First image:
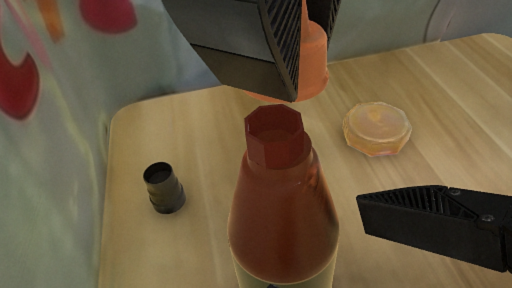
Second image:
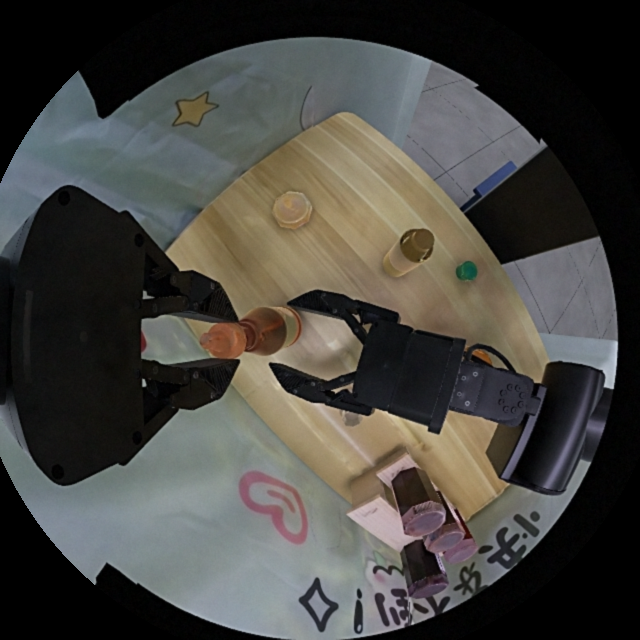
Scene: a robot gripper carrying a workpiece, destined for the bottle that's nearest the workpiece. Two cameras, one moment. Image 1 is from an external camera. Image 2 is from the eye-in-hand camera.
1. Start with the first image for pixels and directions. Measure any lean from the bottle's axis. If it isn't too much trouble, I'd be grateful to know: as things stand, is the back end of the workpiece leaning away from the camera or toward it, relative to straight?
Away
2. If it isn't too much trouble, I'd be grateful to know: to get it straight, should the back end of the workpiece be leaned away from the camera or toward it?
Toward
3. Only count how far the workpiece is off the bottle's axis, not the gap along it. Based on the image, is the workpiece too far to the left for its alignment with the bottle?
No
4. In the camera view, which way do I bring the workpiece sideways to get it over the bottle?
To the left
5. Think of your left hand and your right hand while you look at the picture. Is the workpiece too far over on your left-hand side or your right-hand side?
It's too far over on the right-hand side.
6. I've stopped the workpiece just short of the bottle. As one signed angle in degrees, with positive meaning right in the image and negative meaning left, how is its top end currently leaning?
2°
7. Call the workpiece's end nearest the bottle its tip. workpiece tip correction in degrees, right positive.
2
